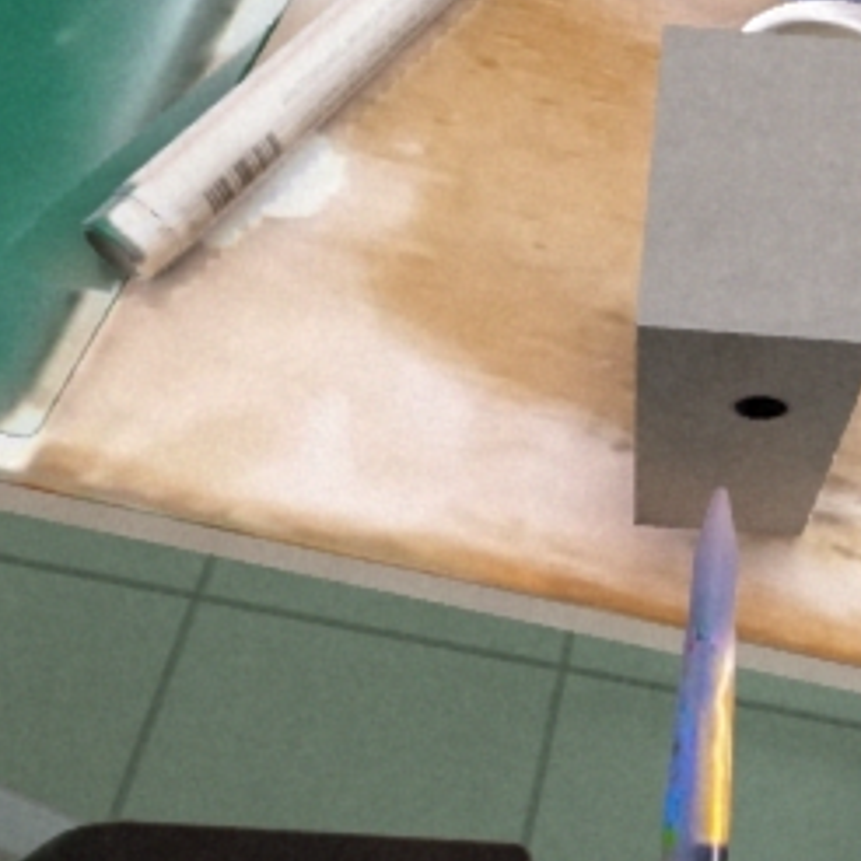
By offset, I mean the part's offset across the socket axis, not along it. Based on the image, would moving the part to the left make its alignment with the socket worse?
Yes

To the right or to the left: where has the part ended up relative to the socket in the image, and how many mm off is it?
To the left, 5.6 mm
